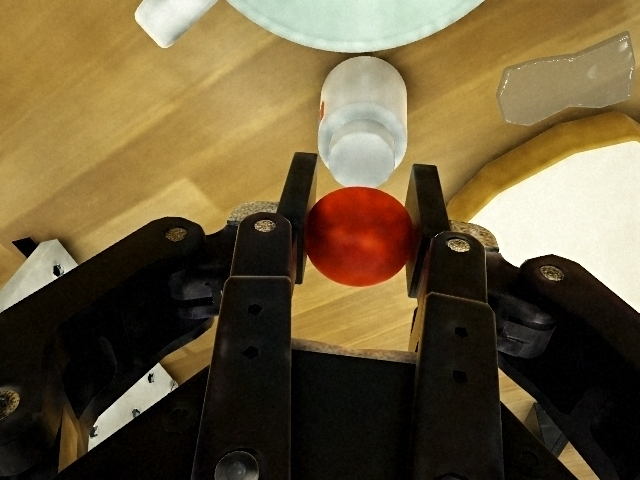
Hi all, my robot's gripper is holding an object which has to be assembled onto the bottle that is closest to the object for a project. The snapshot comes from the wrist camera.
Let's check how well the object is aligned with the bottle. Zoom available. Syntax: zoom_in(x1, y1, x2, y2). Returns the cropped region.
zoom_in(270, 90, 520, 340)
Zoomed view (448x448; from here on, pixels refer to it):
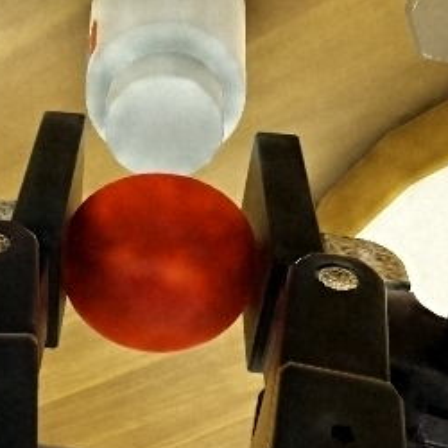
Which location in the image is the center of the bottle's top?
x=163, y=131
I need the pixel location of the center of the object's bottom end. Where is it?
x=158, y=253
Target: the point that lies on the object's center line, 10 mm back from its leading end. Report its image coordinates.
x=156, y=294
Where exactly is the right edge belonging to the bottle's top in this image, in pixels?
x=225, y=132
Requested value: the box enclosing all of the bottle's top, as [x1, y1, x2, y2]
[102, 76, 225, 181]
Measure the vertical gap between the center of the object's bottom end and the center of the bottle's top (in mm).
31.7
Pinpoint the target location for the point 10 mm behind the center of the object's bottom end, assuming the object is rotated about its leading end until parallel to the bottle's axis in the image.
x=157, y=296
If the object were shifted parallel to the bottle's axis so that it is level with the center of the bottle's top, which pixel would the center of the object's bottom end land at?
x=162, y=143
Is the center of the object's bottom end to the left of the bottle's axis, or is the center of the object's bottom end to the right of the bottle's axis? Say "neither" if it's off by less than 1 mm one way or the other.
neither
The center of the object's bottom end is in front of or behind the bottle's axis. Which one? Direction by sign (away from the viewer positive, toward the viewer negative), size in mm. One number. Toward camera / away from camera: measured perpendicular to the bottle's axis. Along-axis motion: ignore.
2.6
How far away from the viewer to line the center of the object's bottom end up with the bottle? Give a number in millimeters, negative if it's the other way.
-2.6
